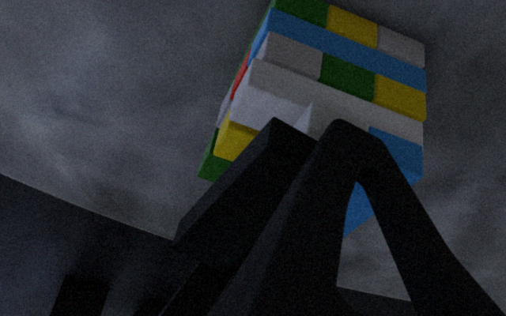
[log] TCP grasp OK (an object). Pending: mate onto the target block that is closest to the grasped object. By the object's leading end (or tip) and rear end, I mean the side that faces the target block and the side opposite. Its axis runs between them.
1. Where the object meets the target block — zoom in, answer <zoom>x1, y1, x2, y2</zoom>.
<zoom>140, 40, 370, 270</zoom>
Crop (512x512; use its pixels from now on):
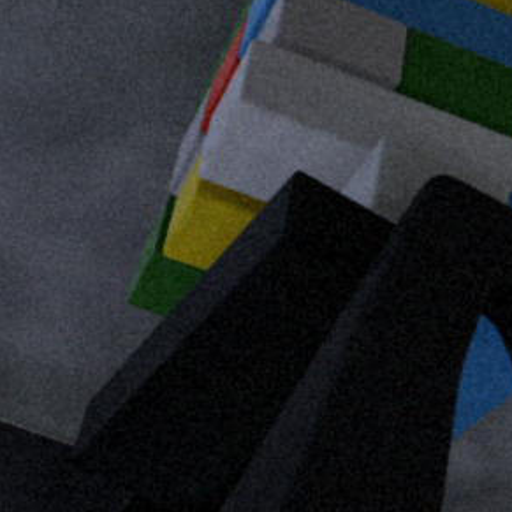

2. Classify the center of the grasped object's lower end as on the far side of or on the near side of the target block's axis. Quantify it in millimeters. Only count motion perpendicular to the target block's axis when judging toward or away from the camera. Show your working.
Leading end at [239, 329], target block at [232, 244]
Gap along the axis ≈ 17.7 mm
Pushed straight on, it lands at [263, 210]
Its miss has a component of 39.4 px to the near side
Scale that way ≈ 4.57 px/mm
Offset = 39.4 / 4.57 = 8.6 mm
So: near side, 8.6 mm

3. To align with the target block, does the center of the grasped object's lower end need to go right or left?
left

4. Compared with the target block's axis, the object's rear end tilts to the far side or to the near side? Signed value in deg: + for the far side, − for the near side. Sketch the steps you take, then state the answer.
If it were straight, the object would be seen about 59° from end-on
It's seen about 50° from end-on
Its rear end leans 59 - 50 = 9° to the near side, so its leading end points to the far side
So: -9

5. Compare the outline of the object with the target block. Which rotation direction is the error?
Clockwise

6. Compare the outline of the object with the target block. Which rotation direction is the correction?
Counterclockwise
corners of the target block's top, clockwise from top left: [194, 189], [311, 231], [266, 293], [158, 256]
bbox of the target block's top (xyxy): [158, 189, 311, 293]
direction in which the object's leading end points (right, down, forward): [0.15, -0.71, 0.69]
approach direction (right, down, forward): [0.17, -0.81, 0.57]
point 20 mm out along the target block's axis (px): [203, 375]
